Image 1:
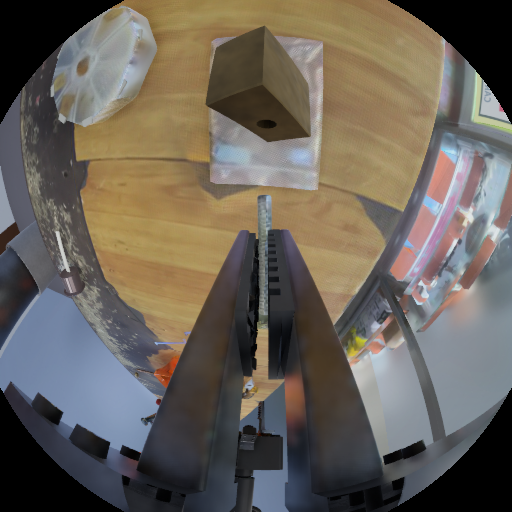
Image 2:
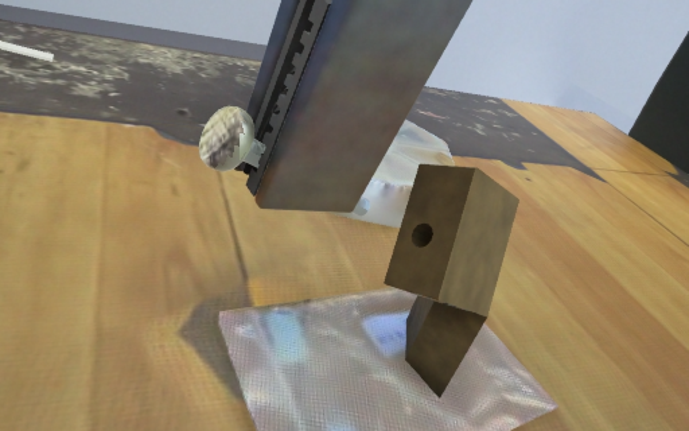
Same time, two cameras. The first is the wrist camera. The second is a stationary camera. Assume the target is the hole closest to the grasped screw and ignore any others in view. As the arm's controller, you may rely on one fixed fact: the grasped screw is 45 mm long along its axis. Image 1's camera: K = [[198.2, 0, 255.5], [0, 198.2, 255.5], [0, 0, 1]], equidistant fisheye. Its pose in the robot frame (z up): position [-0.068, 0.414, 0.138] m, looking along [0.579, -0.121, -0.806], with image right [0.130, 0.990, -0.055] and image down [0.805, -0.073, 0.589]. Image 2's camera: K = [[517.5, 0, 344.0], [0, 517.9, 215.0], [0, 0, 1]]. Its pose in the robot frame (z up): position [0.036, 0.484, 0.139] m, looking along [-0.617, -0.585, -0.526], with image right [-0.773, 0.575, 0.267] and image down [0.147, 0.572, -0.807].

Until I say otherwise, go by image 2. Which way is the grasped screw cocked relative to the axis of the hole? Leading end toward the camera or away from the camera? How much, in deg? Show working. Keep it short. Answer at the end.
Leading end at (363, 207)
30 mm back along its center line: (277, 164)
If it were straight, that would be at (271, 163)
The difference has a component of 5.3 px toward the camera
At about 2.83 px/mm, that's 5.3 / 2.83 = 1.9 mm
Its back end leans asin(1.9 / 30) = 4° that way, so its leading end points away from the camera
Answer: away, 4°
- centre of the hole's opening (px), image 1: (266, 124)
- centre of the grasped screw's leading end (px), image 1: (264, 195)
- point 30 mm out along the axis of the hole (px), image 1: (263, 206)
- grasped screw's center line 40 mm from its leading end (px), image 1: (265, 309)
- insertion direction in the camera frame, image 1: [0.04, -0.98, -0.19]
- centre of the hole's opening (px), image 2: (422, 235)
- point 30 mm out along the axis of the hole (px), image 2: (354, 202)
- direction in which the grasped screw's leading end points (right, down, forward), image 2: [0.61, 0.28, 0.74]
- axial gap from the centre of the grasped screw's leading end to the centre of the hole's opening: 26.4 mm
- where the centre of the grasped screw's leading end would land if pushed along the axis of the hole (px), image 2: (421, 236)
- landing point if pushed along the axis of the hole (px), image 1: (266, 124)
